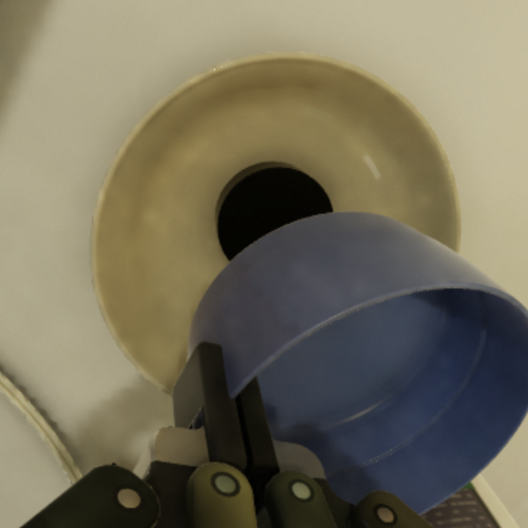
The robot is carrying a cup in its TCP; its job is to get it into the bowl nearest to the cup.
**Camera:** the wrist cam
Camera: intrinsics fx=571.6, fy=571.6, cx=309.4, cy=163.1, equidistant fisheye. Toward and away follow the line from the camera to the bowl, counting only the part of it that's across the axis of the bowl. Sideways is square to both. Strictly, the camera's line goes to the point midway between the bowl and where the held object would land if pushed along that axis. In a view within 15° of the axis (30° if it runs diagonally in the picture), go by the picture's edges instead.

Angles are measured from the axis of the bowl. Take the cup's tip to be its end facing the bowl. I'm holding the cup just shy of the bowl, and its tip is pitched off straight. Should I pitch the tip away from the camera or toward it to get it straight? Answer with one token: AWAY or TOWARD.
AWAY
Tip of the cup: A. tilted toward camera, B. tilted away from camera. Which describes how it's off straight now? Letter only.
A
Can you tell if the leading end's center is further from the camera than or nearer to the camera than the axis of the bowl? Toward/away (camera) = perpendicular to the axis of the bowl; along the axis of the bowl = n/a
further
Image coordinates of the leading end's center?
(324, 332)
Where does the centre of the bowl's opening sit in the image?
(288, 256)
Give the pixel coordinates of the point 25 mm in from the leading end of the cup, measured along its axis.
(352, 378)
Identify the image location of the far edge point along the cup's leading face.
(370, 403)
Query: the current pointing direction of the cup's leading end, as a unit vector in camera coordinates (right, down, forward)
[-0.33, -0.35, 0.88]
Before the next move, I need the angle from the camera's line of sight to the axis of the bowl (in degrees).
23
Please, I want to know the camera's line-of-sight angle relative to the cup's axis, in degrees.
43
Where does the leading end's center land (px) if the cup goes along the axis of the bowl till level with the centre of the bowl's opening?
(311, 310)
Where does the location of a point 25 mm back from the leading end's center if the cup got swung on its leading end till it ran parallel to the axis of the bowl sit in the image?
(346, 368)
